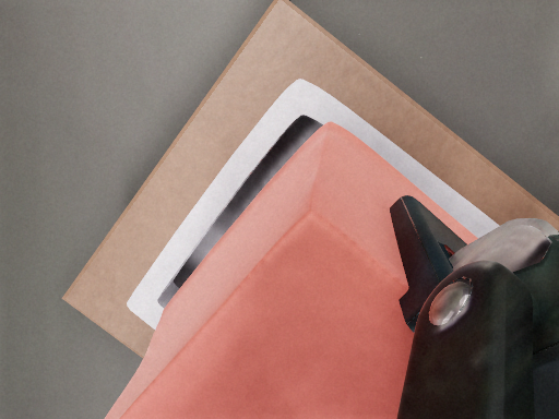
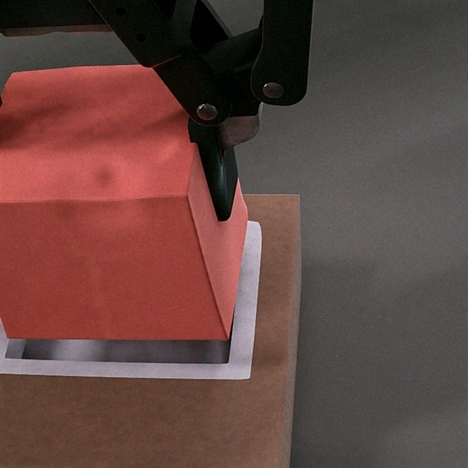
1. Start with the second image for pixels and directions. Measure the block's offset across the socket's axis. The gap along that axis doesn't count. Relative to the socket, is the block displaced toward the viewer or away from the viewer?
Toward the viewer
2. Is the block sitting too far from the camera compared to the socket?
No
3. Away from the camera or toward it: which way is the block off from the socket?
toward
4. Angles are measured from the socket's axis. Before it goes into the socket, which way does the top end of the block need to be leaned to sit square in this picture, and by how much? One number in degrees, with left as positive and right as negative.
-4°
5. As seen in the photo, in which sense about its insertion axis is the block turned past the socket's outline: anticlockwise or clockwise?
clockwise
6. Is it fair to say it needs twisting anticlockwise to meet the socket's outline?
Yes
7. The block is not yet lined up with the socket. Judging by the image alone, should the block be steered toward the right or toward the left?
Toward the left
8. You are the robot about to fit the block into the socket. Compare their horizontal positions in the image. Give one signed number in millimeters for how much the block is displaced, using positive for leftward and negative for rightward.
-2.3 mm
